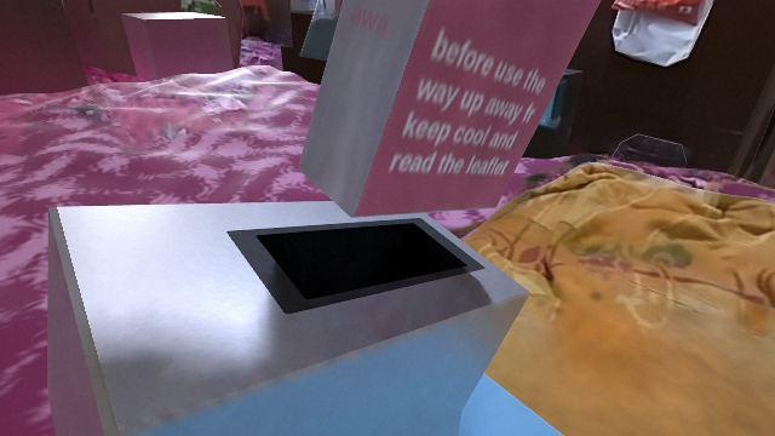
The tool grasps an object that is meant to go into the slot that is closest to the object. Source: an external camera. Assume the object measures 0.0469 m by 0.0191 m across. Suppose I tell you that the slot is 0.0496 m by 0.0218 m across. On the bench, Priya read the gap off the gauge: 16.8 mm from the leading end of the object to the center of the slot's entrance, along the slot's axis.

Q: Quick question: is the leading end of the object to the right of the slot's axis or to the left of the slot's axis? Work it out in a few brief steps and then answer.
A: Leading end at [407, 191], slot at [372, 252]
Gap along the axis ≈ 16.8 mm
Pushed straight in, it lands at [383, 253]
Its miss has a component of 10.4 px right
Scale that way ≈ 4.19 px/mm
Offset = 10.4 / 4.19 = 2.5 mm
Answer: right

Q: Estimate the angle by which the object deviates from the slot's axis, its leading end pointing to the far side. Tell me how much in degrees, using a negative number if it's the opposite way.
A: 1
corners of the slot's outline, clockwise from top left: [255, 235], [413, 222], [467, 265], [306, 300]
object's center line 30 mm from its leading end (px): [461, 56]
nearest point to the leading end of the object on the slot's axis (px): [396, 189]
